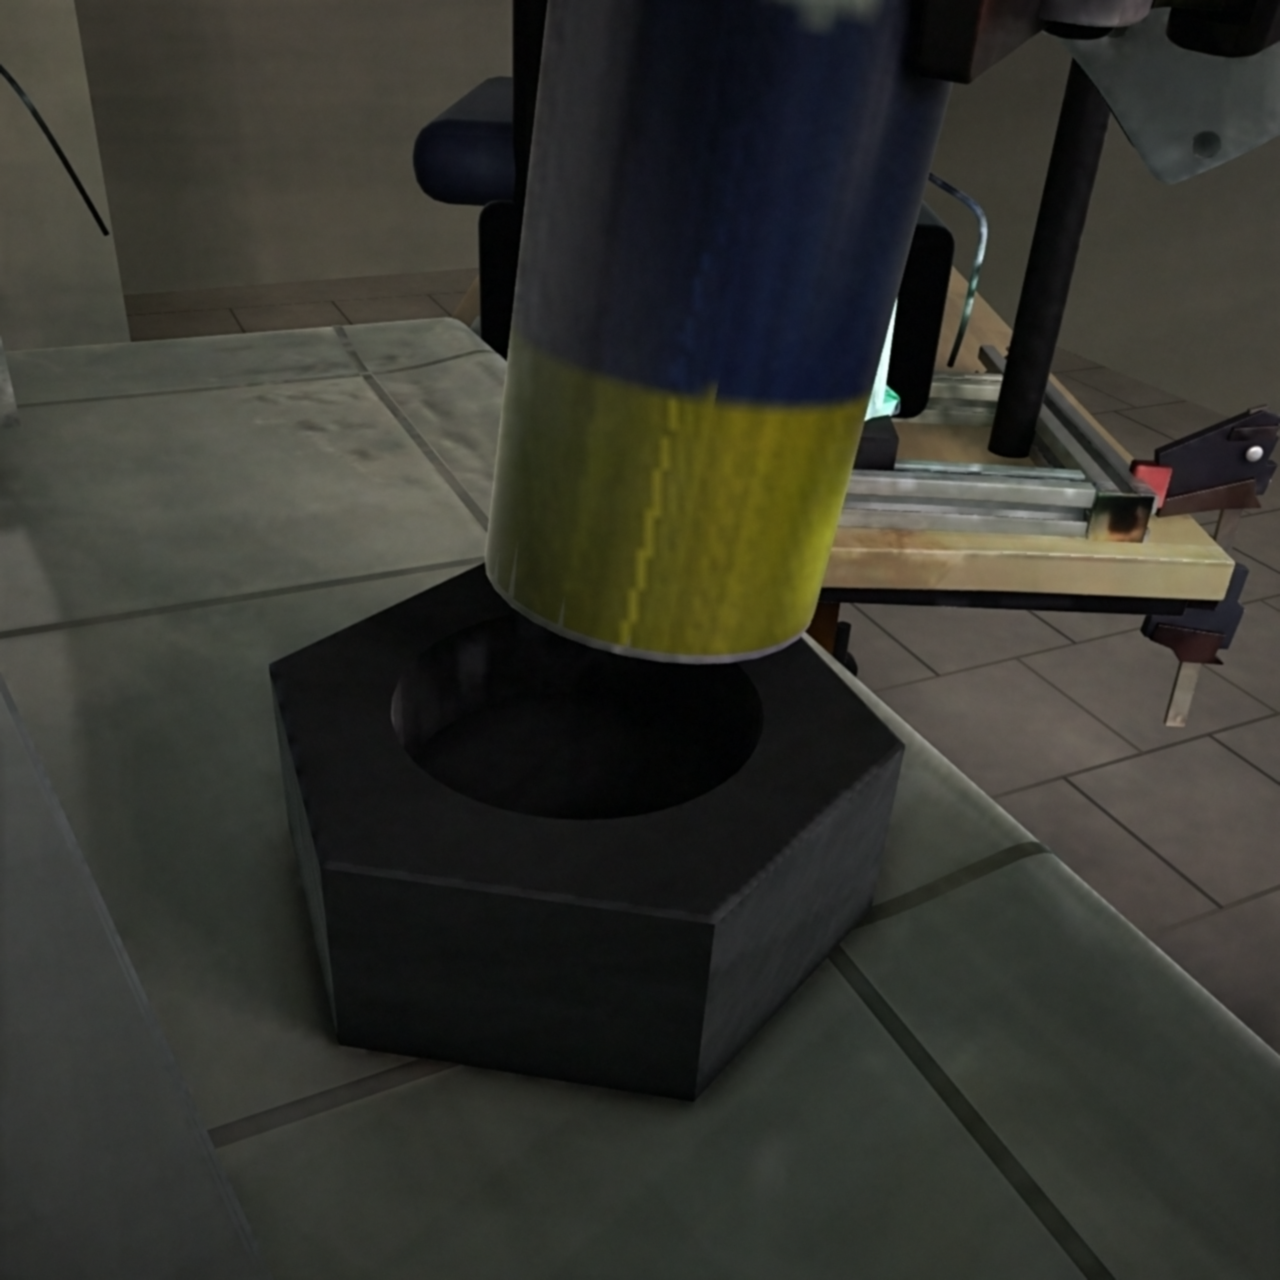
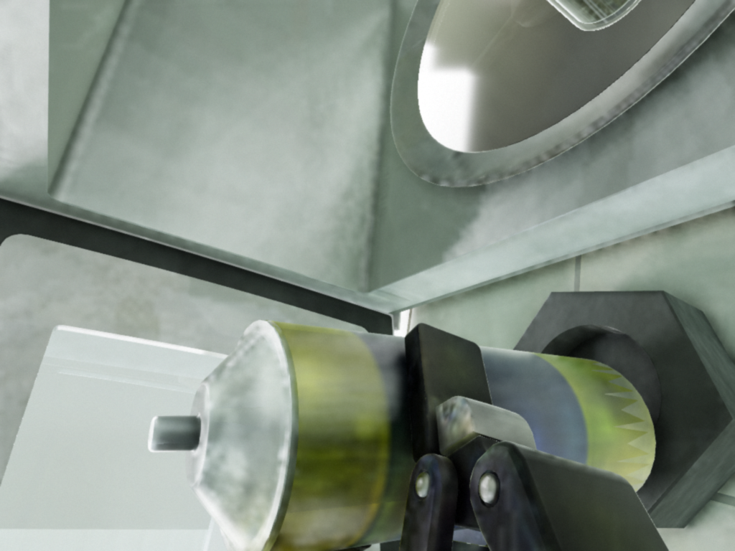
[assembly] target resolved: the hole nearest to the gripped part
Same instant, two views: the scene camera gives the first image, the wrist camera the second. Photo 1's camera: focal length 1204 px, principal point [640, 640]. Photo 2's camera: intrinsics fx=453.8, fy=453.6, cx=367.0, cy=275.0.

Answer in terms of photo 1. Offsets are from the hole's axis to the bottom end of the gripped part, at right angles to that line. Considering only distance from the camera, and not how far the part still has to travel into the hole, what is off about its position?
It is too far from the camera
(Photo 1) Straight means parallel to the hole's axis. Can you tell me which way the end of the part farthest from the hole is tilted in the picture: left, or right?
Right
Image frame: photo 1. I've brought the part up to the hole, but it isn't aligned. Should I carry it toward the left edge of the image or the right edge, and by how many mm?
The left edge, 11.0 mm
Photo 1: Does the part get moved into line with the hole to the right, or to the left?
left
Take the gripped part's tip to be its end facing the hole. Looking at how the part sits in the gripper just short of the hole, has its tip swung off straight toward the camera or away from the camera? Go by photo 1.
Its tip has swung 2.9° toward the camera.
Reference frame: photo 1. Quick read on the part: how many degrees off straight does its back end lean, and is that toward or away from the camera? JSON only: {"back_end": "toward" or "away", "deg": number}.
{"back_end": "away", "deg": 2.9}
